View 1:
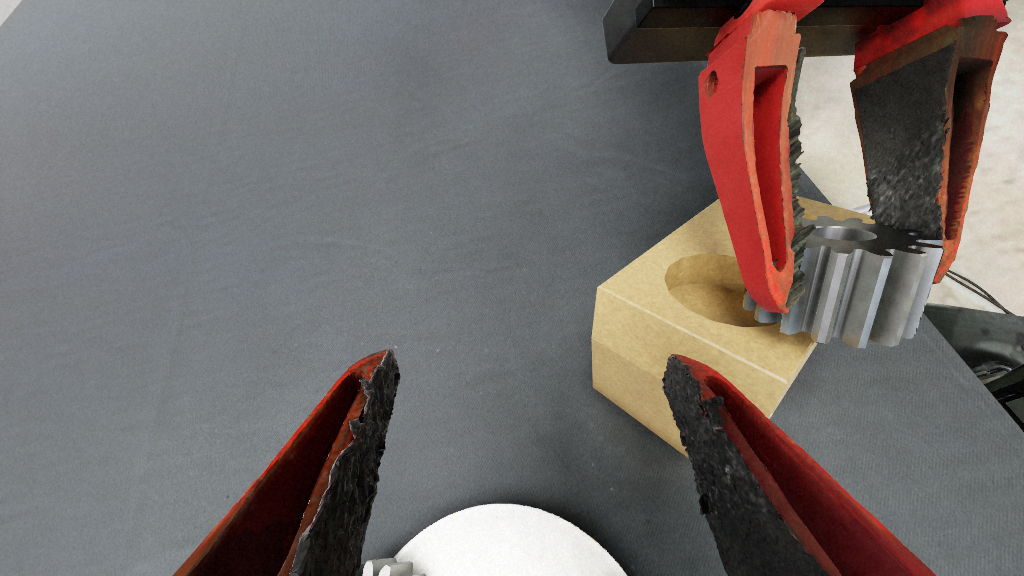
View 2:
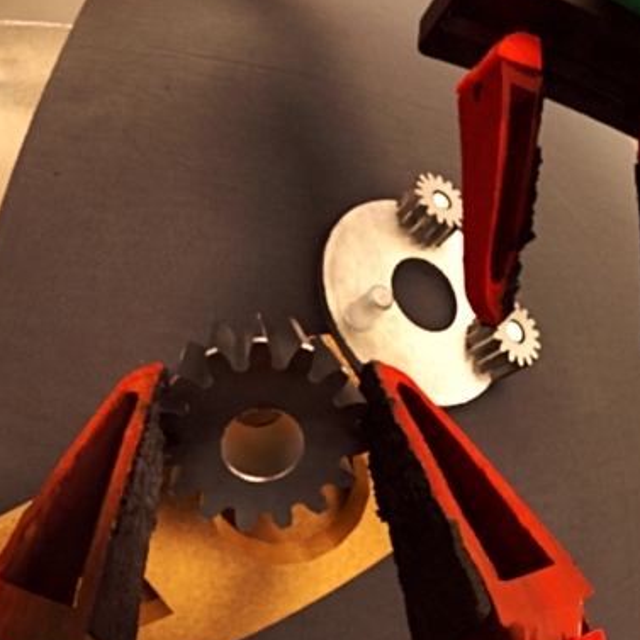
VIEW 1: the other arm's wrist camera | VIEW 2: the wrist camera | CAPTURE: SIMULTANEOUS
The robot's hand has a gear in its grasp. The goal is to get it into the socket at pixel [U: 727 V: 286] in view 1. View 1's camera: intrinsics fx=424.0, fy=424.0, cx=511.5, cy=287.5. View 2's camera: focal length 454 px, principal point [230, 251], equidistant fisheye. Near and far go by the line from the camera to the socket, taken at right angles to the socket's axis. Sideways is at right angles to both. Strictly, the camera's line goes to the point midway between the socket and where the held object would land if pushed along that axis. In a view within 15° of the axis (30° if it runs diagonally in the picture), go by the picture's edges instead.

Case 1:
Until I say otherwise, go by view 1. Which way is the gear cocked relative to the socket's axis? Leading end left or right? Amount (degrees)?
10° right

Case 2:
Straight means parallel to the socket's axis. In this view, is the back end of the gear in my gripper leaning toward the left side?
Yes

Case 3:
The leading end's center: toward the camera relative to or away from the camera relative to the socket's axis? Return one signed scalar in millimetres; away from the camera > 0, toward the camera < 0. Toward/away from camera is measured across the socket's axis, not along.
-10.7

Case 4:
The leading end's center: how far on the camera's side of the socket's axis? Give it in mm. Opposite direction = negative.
10.7

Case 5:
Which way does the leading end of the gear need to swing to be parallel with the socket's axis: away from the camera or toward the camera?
Away

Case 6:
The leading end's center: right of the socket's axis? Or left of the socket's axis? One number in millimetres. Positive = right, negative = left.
27.6

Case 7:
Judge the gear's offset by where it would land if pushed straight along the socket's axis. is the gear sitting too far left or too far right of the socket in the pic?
too far right

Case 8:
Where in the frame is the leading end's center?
[820, 313]

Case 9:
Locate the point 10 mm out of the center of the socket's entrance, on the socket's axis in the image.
[735, 263]

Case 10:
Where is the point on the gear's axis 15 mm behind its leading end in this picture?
[832, 266]

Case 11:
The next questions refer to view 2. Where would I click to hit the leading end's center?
[256, 398]

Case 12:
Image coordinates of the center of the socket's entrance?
[291, 494]

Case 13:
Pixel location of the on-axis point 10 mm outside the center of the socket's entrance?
[297, 507]

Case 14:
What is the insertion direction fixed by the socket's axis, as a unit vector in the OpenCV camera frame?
[-0.02, 0.21, 0.98]

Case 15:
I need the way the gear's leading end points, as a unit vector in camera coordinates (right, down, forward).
[0.01, -0.06, 1.00]

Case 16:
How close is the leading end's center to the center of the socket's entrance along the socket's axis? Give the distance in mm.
8.5 mm

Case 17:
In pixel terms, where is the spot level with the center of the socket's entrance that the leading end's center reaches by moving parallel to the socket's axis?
[253, 394]

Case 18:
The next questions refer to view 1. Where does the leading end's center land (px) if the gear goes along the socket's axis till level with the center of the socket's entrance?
[809, 333]

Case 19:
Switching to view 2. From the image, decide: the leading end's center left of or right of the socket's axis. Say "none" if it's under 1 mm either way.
Left
